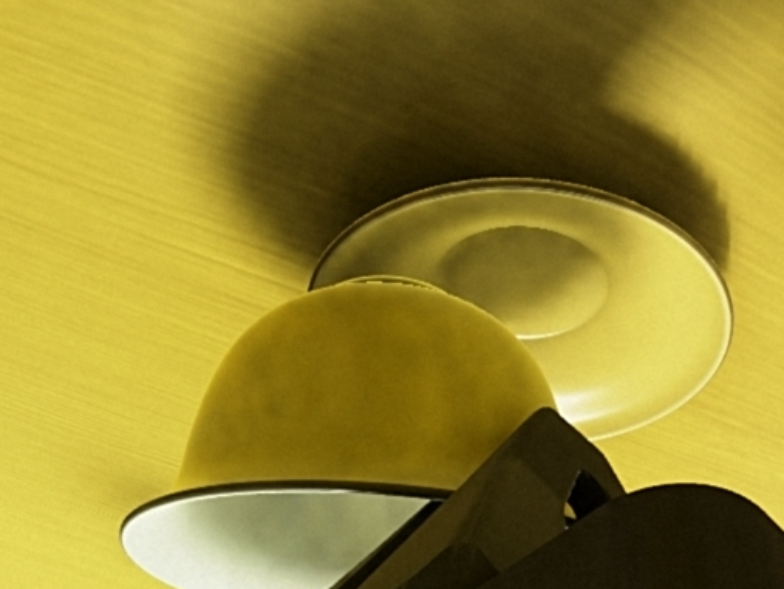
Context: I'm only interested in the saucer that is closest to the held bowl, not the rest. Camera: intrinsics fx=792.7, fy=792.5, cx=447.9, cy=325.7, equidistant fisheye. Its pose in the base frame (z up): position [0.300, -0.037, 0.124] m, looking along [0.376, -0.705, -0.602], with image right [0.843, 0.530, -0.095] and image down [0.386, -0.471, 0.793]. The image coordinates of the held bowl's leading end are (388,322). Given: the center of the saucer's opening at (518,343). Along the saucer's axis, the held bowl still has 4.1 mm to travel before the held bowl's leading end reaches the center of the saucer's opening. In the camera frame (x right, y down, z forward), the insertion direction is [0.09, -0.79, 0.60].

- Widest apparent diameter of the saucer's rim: 409 px
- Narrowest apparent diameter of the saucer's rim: 249 px
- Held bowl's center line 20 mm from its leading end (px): (383,405)
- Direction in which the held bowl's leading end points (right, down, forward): [0.01, -0.83, 0.55]
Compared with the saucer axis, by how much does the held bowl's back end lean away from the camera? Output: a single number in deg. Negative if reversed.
3
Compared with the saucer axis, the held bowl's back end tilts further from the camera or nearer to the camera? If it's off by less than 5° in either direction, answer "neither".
neither
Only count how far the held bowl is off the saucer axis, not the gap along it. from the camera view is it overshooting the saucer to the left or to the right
to the left
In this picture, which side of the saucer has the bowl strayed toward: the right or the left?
It has strayed toward the left.
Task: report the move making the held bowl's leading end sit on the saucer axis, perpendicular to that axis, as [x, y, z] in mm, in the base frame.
[29.0, 6.7, 0.0]
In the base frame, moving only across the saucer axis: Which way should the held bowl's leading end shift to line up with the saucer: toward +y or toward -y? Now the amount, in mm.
6.7 mm +y
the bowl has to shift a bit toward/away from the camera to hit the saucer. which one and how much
away, 8.1 mm
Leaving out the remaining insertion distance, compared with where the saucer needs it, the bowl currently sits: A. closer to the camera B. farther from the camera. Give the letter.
A
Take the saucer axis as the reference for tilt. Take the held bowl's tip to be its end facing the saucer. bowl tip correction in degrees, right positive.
5
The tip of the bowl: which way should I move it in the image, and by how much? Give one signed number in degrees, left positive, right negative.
-5°
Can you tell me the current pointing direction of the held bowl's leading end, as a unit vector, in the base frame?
[-0.11, 0.01, -0.99]
